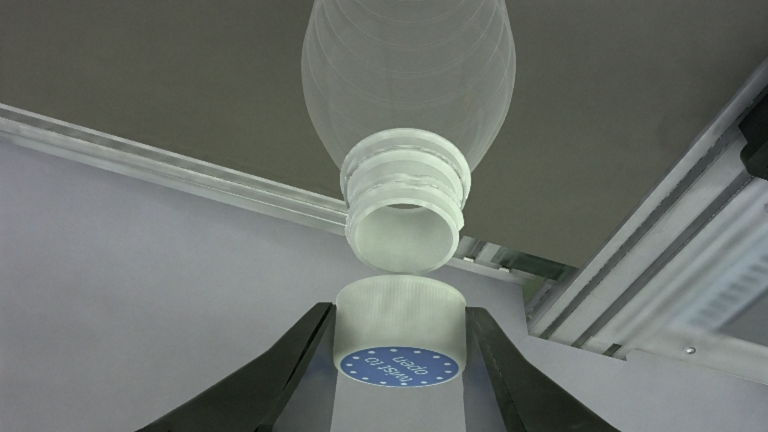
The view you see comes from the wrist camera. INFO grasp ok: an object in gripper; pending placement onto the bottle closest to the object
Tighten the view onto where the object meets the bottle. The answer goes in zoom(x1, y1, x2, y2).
zoom(300, 182, 550, 432)
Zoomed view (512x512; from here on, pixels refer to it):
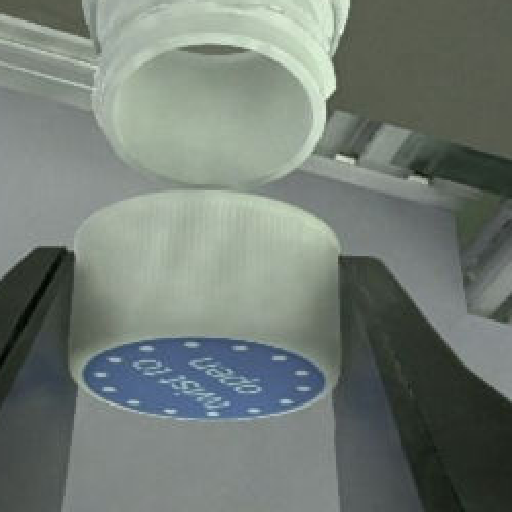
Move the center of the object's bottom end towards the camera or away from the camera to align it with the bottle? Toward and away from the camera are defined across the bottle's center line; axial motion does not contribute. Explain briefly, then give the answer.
Leading end at [206, 250], bottle at [212, 119]
Gap along the axis ≈ 6.2 mm
Pushed straight on, it lands at [207, 208]
Its miss has a component of 88.9 px away from the camera
Scale that way ≈ 5.92 px/mm
Offset = 88.9 / 5.92 = 15.0 mm
Final answer: Towards
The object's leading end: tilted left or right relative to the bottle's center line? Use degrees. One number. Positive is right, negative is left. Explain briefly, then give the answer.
Leading end at [206, 250]
10 mm back along its center line: [204, 333]
If it were straight, that would be at [204, 322]
The difference has a component of 0.5 px right
At about 9.13 px/mm, that's 0.5 / 9.13 = 0.1 mm
Its back end leans asin(0.1 / 10) = 1° that way, so its leading end points left
Final answer: -1
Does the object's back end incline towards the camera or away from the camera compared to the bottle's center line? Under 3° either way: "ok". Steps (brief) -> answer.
If it were straight, the object would be seen about 51° from end-on
It's seen about 65° from end-on
Its back end leans 65 - 51 = 14° away from the camera, so its leading end points towards the camera
Final answer: Away
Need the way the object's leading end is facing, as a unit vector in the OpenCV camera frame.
[0.04, -0.84, 0.54]
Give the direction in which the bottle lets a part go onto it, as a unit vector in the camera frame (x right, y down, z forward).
[0.04, -0.69, 0.72]
